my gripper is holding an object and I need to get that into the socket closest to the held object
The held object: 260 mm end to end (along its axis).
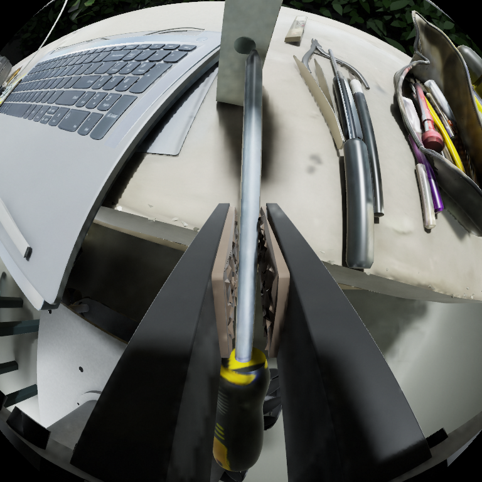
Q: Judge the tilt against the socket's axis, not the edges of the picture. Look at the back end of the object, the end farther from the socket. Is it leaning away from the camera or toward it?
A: Away
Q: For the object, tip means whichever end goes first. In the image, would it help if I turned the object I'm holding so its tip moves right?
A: Yes
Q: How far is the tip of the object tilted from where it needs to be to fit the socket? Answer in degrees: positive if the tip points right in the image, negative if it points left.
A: -14°
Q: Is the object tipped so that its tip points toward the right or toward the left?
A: Its tip points toward the left.
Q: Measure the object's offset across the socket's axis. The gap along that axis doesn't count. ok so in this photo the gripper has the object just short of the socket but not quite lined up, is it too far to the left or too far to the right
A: too far to the right
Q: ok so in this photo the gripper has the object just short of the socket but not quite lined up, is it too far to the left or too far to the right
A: too far to the right
